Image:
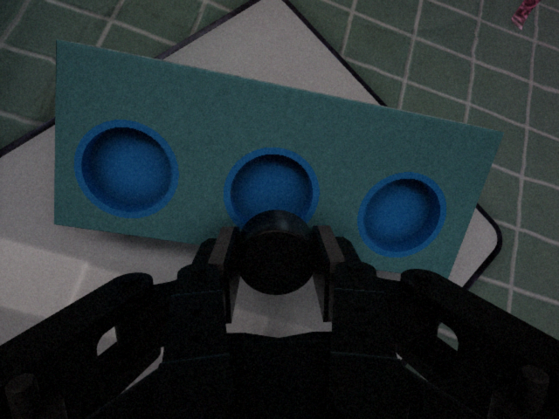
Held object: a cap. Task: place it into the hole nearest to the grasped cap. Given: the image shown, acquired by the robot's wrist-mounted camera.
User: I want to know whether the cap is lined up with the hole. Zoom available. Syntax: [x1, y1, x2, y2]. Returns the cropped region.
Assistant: [180, 130, 460, 410]
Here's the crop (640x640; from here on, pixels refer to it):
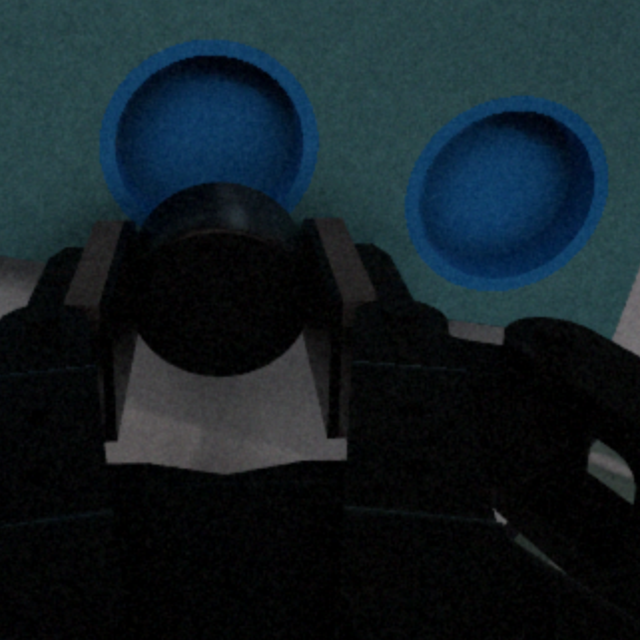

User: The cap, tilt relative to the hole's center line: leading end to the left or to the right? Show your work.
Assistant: Leading end at (218, 257)
10 mm back along its center line: (220, 286)
If it were straight, that would be at (223, 282)
The difference has a component of 4.3 px to the left
At about 5.84 px/mm, that's 4.3 / 5.84 = 0.7 mm
Its back end leans asin(0.7 / 10) = 4° that way, so its leading end points to the right
So: Right

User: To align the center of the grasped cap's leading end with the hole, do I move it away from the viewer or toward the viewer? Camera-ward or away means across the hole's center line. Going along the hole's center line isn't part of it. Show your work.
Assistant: Leading end at (218, 257), hole at (210, 148)
Gap along the axis ≈ 4.0 mm
Pushed straight in, it lands at (217, 248)
Its miss has a component of 99.6 px away from the viewer
Scale that way ≈ 5.11 px/mm
Offset = 99.6 / 5.11 = 19.5 mm
So: Toward

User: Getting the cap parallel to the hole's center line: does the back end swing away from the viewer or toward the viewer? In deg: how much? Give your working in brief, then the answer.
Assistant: If it were straight, the cap would be seen about 25° from end-on
It's seen about 30° from end-on
Its back end leans 30 - 25 = 5° away from the viewer, so its leading end points toward the viewer
So: 5° toward
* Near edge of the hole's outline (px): (192, 57)
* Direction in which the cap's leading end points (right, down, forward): [-0.03, -0.42, 0.91]
